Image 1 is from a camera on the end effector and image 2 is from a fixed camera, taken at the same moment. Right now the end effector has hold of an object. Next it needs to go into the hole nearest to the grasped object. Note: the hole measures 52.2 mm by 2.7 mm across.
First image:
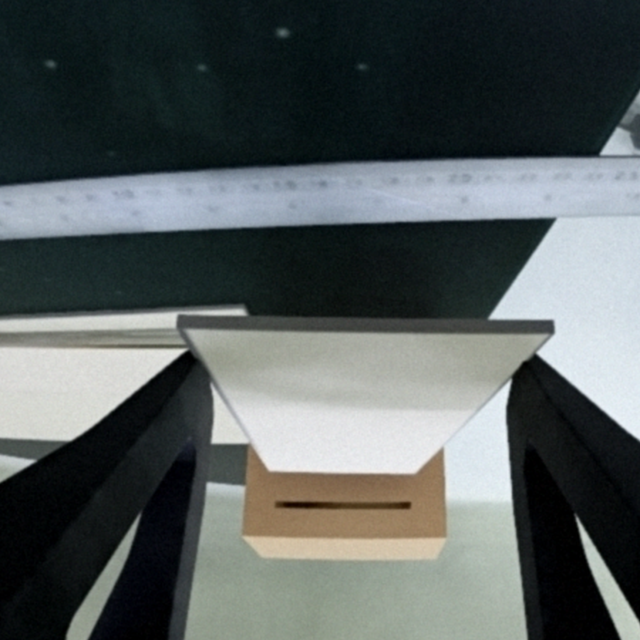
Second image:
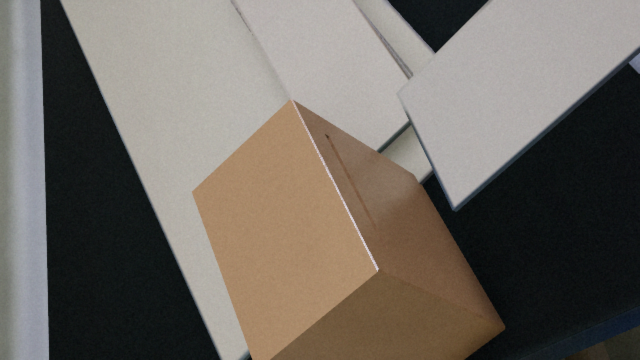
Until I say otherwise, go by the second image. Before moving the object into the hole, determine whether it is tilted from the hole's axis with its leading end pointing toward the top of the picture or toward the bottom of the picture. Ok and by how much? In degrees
2° down
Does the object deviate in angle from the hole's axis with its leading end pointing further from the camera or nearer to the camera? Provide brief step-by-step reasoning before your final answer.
If it were straight, the object would be seen about 78° from end-on
It's seen about 68° from end-on
Its back end leans 78 - 68 = 10° nearer to the camera, so its leading end points further from the camera
Answer: further
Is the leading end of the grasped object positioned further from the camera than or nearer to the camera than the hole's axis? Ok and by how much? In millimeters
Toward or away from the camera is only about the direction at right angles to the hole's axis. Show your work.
The second image: leading end at (423, 150), hole at (355, 188)
The first image: leading end at (342, 470), hole at (342, 505)
Let g be the gap along the axis, d the offset away from the second image's camera, and s the offset downward in the second image
s ≈ 5.1 mm
In the second image it looks 25.1 mm out along the axis: 0.96 g + 0.3 d = 25.1
In the first image it looks 12.3 mm out along the axis: 0.23 g + 0.88 d + 0.42 s = 12.3
Solving: g = 24.5 mm, d = 5.1 mm
Answer: 5.1 mm further
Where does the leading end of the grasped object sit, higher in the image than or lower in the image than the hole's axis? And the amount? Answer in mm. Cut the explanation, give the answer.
5.1 mm lower
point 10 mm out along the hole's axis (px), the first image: (341, 499)
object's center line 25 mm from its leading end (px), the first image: (343, 461)
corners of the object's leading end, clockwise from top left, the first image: (269, 465), (414, 468), (414, 473), (269, 471)
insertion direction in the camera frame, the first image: [0.06, 0.53, 0.85]
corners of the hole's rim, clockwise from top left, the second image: (324, 133), (329, 136), (388, 249), (383, 247)
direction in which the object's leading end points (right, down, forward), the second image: [-0.63, 0.62, 0.47]
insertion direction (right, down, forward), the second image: [-0.71, 0.63, 0.32]
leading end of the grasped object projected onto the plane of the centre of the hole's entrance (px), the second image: (368, 197)
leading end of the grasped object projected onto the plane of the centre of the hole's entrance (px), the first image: (345, 487)
